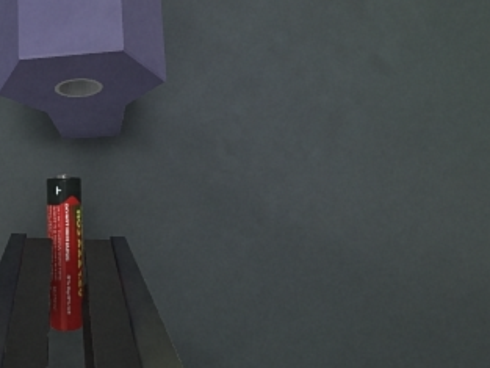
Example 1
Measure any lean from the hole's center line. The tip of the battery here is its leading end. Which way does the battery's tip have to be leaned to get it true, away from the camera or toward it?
Away
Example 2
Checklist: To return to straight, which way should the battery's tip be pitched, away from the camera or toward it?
The tip should be pitched 10° away from the camera.
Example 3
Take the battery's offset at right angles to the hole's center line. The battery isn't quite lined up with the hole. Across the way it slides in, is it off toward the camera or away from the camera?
away
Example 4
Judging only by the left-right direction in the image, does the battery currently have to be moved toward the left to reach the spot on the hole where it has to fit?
No
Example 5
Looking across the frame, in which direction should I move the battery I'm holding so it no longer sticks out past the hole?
To the right.
